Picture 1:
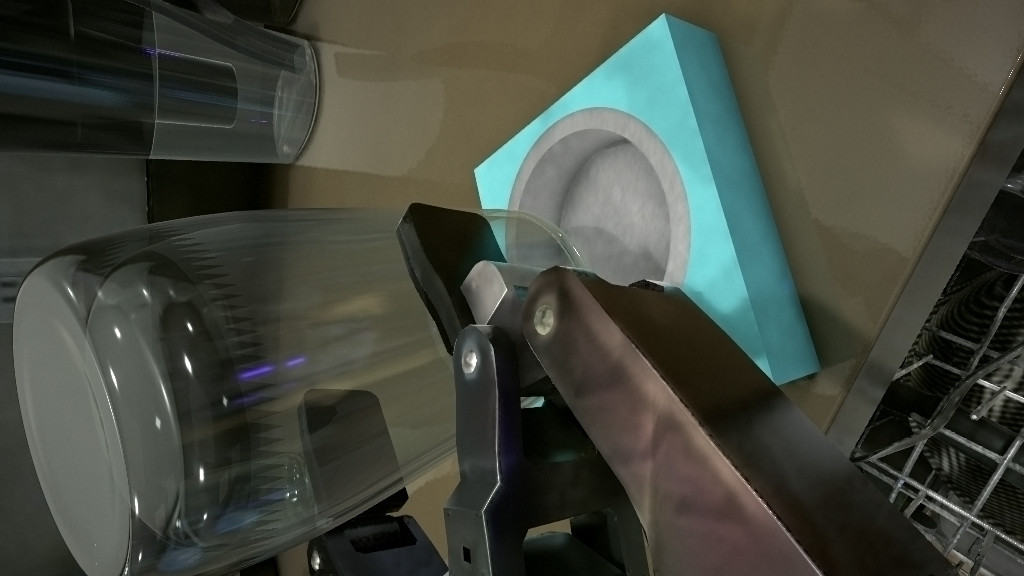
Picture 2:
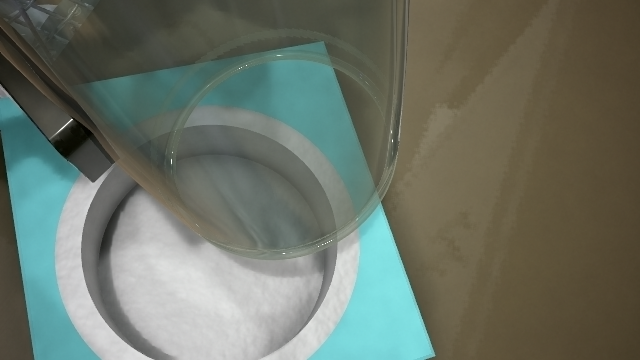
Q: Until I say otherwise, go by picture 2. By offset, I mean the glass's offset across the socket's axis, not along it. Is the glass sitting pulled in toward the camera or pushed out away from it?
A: Pushed out away from the camera, 22.9 mm.

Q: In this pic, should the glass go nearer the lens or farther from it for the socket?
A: Nearer

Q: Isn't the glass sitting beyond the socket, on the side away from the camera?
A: Yes

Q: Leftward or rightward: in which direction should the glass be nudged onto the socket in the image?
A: Leftward

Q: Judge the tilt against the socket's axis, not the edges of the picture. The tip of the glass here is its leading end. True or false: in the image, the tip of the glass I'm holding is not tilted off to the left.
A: True

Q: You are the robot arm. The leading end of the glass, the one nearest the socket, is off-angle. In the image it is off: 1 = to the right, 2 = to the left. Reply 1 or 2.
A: 1

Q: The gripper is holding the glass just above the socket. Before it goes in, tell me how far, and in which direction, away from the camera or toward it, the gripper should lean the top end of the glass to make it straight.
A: 3 degrees, toward the camera
